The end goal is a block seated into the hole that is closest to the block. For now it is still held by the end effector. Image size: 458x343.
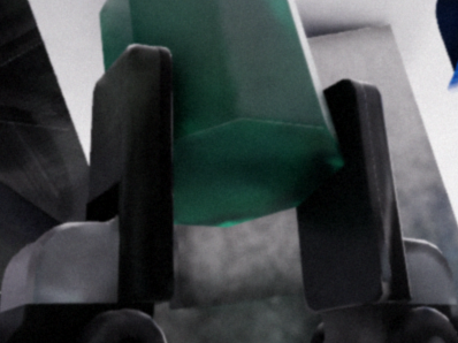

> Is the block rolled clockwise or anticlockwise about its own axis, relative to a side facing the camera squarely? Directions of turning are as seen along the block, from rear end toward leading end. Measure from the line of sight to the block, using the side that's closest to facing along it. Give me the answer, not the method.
clockwise

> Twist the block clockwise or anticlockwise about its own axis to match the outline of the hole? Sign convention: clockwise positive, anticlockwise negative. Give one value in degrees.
3

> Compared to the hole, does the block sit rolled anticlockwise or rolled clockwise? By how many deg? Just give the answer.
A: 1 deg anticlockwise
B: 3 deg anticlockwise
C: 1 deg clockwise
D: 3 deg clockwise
B

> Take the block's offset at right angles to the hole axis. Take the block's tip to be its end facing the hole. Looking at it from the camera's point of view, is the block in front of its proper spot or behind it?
behind

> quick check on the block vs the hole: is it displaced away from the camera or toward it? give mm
away from the camera, 2.3 mm

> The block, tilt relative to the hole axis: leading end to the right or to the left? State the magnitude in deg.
right, 12 deg

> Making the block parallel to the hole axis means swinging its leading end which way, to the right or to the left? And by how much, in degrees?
left, 12 deg

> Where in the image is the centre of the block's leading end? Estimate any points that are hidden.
x=244, y=126

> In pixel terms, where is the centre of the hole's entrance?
x=243, y=207

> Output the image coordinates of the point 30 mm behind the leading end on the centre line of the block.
x=192, y=55

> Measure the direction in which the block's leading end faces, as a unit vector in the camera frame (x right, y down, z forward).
[0.33, 0.55, 0.77]

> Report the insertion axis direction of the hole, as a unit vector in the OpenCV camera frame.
[0.13, 0.60, 0.79]

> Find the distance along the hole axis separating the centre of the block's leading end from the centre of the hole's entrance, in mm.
35.1 mm

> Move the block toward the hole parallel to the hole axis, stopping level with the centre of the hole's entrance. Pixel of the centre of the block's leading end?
x=259, y=193
